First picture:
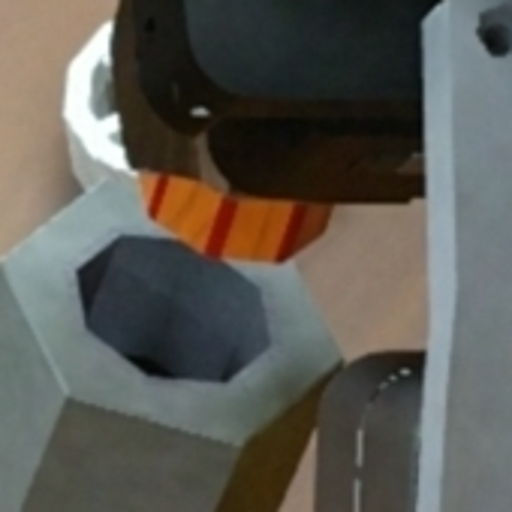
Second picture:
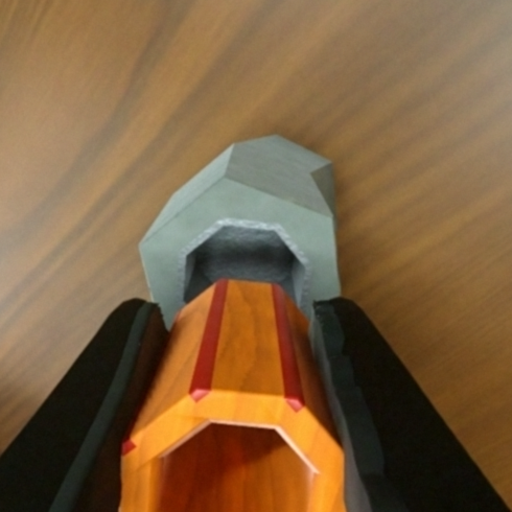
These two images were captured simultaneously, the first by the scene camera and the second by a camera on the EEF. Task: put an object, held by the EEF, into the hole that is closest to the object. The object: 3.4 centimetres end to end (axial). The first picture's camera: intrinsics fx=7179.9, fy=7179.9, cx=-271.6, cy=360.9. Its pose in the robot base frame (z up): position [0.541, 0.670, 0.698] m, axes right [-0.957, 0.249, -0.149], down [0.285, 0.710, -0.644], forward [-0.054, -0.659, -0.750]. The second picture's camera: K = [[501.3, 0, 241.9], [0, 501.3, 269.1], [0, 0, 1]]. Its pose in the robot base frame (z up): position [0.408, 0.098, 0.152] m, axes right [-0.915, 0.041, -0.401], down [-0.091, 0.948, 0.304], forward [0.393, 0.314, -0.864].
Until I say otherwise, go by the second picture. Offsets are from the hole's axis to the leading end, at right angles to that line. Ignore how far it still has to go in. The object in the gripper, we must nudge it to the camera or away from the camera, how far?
To the camera, 1.9 mm.
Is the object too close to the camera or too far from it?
Too far
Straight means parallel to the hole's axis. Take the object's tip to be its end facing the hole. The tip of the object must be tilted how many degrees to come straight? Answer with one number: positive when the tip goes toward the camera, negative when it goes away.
+6°
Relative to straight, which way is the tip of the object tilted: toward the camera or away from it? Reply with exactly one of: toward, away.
away
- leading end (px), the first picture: (229, 203)
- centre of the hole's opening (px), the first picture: (173, 308)
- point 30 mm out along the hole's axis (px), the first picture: (247, 129)
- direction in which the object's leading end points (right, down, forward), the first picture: [-0.22, 0.75, 0.63]
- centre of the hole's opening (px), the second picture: (243, 284)
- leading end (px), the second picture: (242, 345)
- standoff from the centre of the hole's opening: 19.9 mm
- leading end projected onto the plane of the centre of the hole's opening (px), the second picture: (245, 293)
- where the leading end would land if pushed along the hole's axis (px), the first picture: (180, 320)
